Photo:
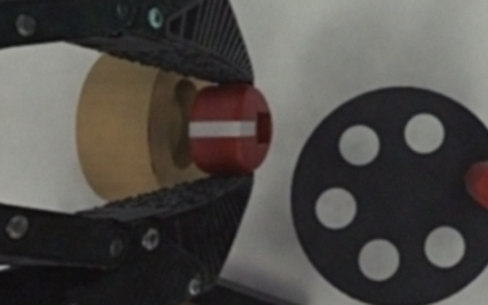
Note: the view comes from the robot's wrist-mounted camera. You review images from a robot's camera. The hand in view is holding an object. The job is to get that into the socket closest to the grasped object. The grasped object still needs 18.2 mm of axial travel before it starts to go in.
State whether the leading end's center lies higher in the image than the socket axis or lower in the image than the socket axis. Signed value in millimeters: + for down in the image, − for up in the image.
2.1
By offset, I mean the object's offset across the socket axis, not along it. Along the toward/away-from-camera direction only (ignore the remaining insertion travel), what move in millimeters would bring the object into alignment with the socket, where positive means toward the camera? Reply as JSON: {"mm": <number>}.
{"mm": -24.9}
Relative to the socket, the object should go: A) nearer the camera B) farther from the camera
B
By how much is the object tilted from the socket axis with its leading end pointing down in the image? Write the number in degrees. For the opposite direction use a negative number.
1
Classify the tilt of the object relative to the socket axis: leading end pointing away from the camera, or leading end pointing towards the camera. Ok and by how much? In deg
Away, 6°
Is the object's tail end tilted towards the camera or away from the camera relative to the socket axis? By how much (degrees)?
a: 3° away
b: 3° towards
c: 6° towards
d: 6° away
c
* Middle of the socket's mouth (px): (187, 124)
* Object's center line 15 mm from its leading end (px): (248, 128)
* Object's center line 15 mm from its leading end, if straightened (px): (250, 129)
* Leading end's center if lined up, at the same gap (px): (231, 124)
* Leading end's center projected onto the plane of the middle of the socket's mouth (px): (159, 129)
